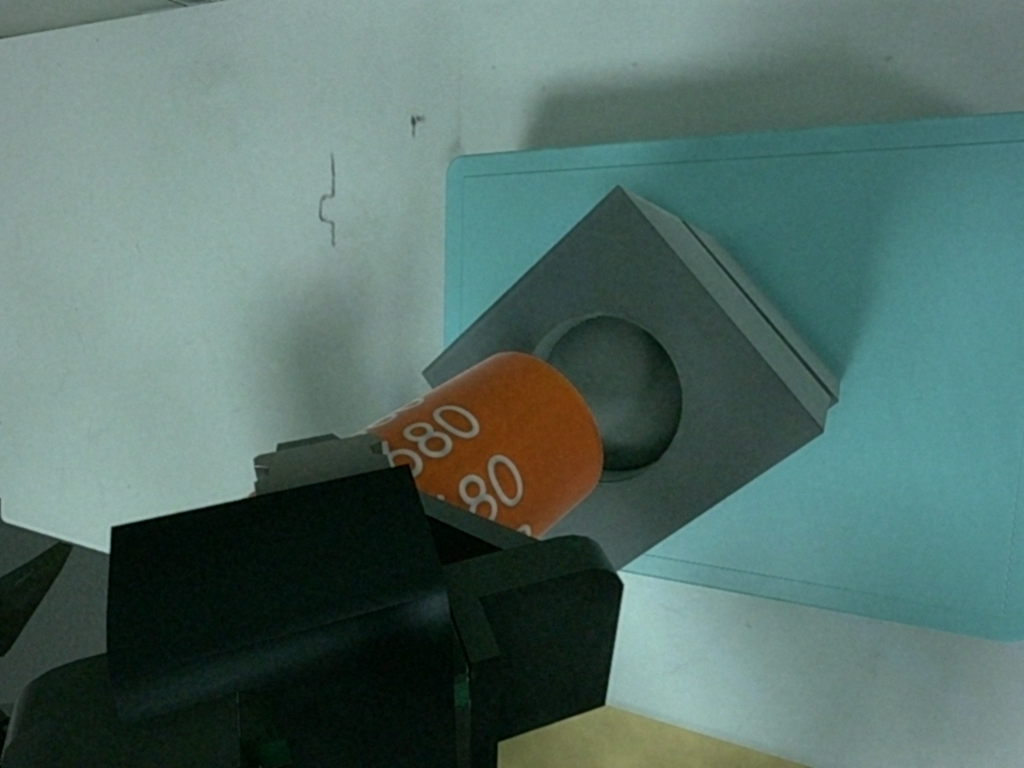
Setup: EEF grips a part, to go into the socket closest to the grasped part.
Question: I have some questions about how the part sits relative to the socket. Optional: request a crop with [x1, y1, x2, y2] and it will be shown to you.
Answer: [400, 200, 830, 630]
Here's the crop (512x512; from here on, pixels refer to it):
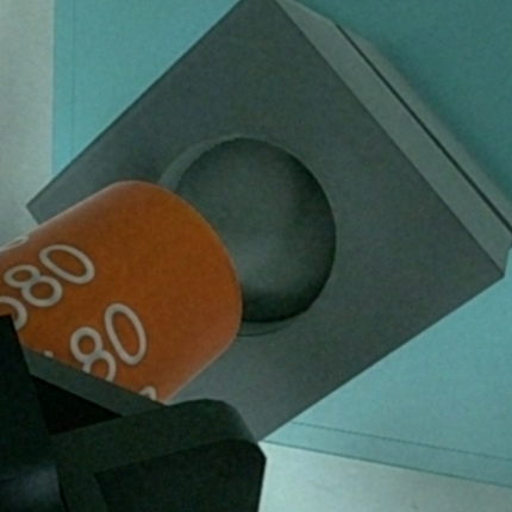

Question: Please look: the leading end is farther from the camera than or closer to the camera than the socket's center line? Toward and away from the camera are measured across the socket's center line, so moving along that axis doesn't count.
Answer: farther

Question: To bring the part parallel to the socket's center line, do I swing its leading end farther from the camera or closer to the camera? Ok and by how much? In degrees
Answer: 24° farther

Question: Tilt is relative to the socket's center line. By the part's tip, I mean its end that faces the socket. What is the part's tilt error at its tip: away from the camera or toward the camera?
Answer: The tip is off by 24° toward the camera.

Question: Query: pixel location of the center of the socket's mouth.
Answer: (235, 236)

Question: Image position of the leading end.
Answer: (159, 272)

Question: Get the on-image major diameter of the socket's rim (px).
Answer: 200

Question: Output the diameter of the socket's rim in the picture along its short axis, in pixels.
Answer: 188

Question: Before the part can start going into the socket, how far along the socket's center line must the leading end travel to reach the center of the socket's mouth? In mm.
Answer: 27.6 mm

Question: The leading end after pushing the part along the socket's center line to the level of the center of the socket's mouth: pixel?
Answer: (202, 256)

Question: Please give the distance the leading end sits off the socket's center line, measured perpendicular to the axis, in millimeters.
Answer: 10.7
